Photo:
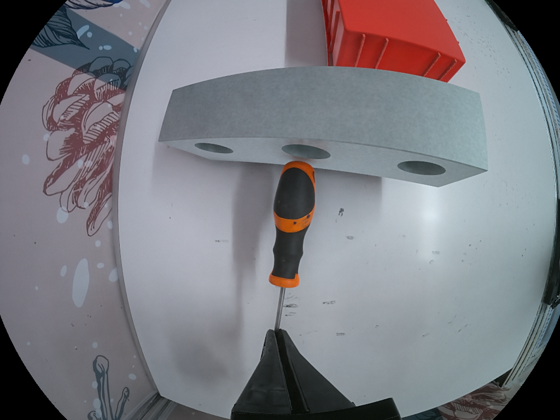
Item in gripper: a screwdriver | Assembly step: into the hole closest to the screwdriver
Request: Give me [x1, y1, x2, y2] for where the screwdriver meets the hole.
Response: [230, 80, 450, 300]
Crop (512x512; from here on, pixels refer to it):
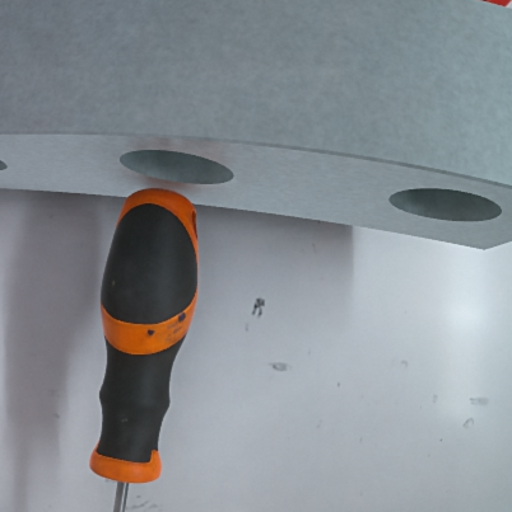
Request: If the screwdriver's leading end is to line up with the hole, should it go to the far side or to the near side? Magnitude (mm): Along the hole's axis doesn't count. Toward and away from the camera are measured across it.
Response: Near side, 22.0 mm
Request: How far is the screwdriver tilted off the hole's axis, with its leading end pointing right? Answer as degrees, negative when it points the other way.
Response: -1
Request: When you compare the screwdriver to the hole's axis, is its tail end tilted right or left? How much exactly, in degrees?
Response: Right, 1°
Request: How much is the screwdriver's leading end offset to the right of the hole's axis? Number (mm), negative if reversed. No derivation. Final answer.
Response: -2.8
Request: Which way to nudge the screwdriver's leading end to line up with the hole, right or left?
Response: Right
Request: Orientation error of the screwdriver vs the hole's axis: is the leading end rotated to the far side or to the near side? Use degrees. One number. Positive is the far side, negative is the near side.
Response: 5
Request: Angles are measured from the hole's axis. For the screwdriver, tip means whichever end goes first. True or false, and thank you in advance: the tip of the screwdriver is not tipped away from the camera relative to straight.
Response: False
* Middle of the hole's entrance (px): (176, 168)
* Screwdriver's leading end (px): (162, 191)
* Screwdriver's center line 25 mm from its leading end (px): (150, 278)
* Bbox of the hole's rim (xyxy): [119, 149, 233, 184]
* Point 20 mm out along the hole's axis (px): (164, 250)
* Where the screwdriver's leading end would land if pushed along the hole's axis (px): (162, 186)
